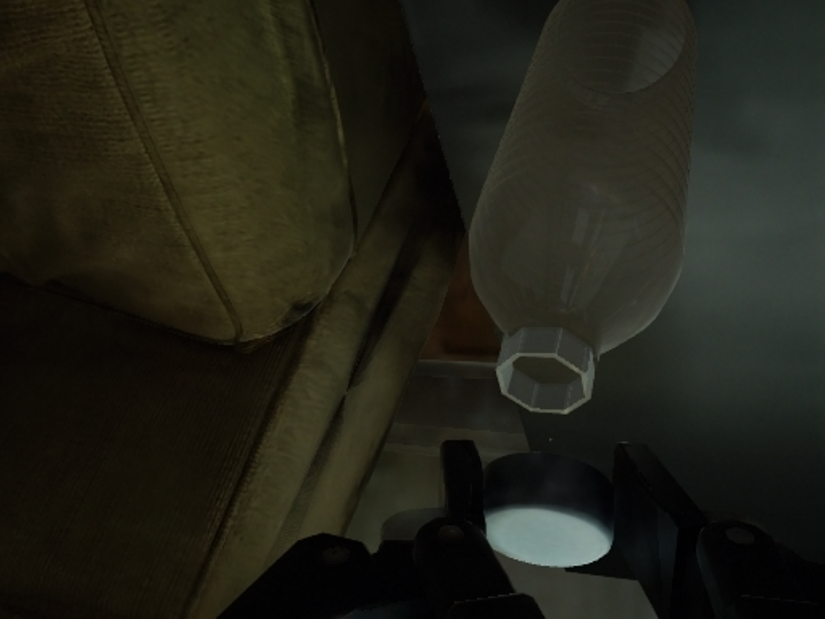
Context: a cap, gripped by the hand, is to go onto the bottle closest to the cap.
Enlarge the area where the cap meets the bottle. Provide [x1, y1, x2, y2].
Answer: [400, 349, 670, 619]
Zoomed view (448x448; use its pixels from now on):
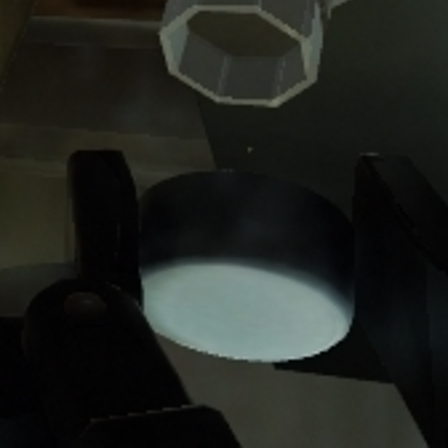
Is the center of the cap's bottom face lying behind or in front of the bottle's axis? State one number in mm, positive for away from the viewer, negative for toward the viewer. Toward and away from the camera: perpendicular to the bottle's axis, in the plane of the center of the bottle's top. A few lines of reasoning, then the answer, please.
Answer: Leading end at (243, 226), bottle at (236, 57)
Gap along the axis ≈ 27.6 mm
Pushed straight on, it lands at (270, 72)
Its miss has a component of 7.7 px away from the viewer
Scale that way ≈ 4.16 px/mm
Offset = 7.7 / 4.16 = 1.9 mm
Final answer: 1.9
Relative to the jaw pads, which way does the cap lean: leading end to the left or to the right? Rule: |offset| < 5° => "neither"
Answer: right
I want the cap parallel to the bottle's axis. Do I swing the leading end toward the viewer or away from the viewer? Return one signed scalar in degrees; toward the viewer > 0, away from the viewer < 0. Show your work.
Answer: Leading end at (243, 226)
10 mm back along its center line: (236, 294)
If it were straight, that would be at (231, 291)
The difference has a component of 2.0 px away from the viewer
At about 3.79 px/mm, that's 2.0 / 3.79 = 0.5 mm
Its tail end leans asin(0.5 / 10) = 3° that way, so its leading end points toward the viewer
Final answer: -3
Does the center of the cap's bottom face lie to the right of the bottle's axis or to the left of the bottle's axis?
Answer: right
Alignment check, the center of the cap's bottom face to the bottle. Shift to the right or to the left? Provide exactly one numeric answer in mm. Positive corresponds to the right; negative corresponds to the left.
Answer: -5.4
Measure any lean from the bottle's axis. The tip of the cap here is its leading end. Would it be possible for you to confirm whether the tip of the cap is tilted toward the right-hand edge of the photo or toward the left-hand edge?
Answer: It is tilted toward the left-hand edge.
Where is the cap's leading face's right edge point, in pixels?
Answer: (354, 246)
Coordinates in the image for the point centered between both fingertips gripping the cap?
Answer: (237, 217)
